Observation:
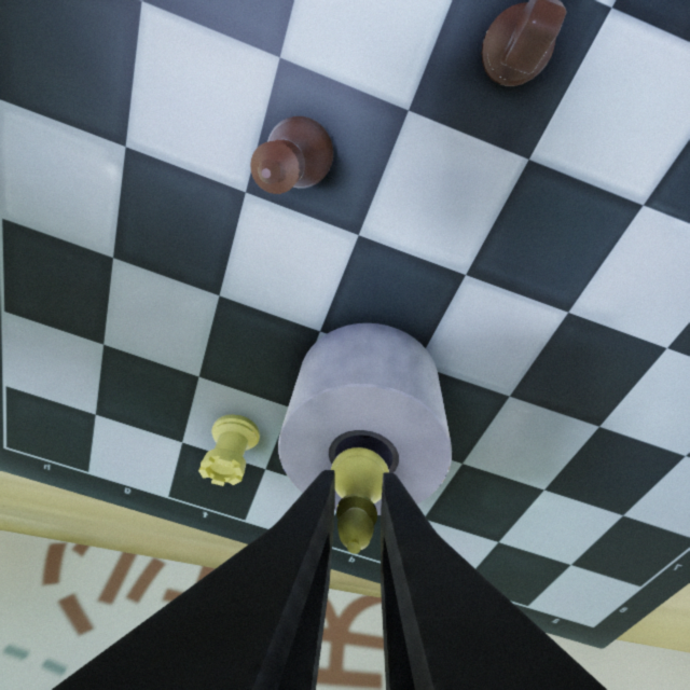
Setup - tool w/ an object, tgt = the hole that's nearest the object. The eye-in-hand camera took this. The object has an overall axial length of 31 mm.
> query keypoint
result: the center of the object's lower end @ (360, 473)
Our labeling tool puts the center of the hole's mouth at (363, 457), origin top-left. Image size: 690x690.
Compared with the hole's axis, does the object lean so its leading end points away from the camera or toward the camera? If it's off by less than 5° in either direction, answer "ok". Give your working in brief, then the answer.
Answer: If it were straight, the object would be seen about 45° from end-on
It's seen about 28° from end-on
Its rear end leans 45 - 28 = 17° toward the camera, so its leading end points away from the camera
So: away

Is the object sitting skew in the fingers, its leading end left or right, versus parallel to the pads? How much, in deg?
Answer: 0°
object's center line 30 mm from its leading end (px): (357, 540)
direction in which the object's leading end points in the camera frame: [0.05, -0.20, 0.98]

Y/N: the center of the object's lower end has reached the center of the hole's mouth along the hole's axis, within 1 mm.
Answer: no
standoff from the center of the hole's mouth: 6.9 mm
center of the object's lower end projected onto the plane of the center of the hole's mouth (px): (361, 456)
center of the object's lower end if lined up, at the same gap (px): (362, 474)
